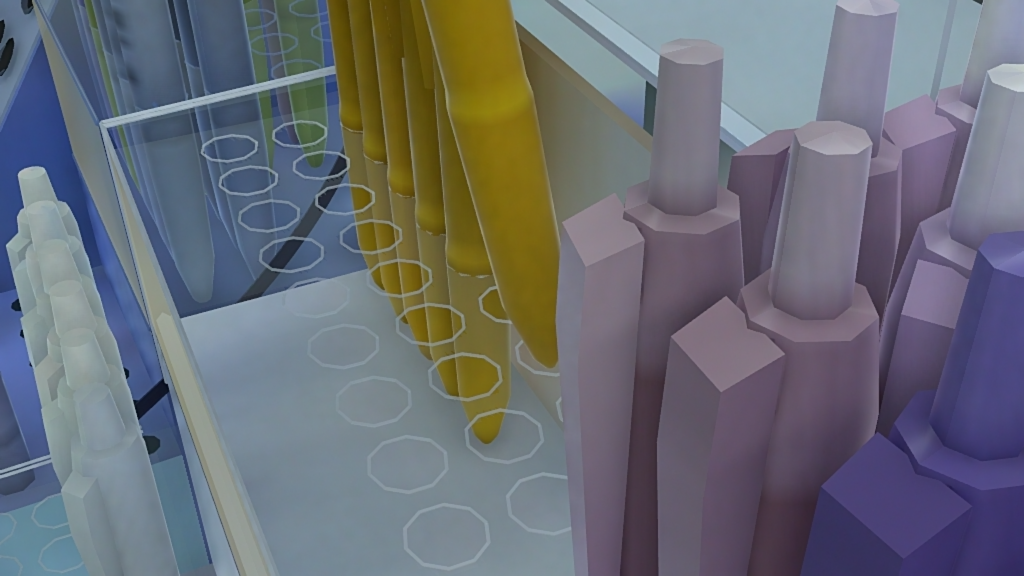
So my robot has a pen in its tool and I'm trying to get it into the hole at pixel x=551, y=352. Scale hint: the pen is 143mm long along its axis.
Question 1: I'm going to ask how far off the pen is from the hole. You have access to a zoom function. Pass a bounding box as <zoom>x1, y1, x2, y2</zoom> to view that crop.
<zoom>380, 210, 680, 510</zoom>
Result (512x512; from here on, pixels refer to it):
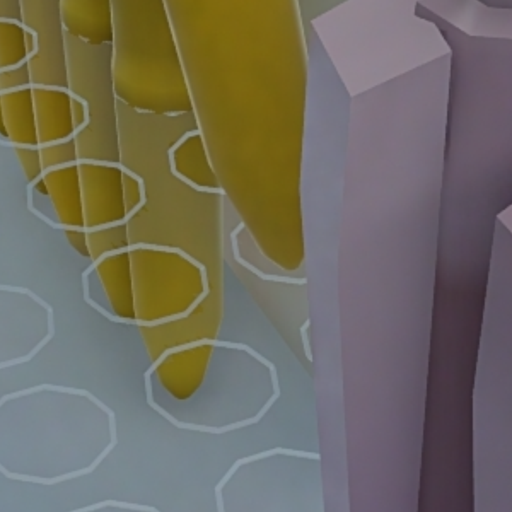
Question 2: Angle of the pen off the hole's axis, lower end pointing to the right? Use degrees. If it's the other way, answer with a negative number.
10
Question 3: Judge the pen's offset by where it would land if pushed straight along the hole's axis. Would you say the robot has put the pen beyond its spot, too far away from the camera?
No
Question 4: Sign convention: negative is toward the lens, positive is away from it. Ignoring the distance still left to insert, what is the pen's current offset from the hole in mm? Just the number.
-6
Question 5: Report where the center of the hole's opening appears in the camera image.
(293, 243)
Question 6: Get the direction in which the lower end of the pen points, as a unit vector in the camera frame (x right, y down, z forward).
[0.20, 0.79, 0.57]
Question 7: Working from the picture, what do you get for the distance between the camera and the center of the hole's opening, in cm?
20.9 cm
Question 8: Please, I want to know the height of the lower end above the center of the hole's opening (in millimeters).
3 mm
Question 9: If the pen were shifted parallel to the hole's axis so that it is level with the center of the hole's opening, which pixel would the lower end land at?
(291, 284)
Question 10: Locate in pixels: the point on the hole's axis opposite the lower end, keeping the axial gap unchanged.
(293, 223)
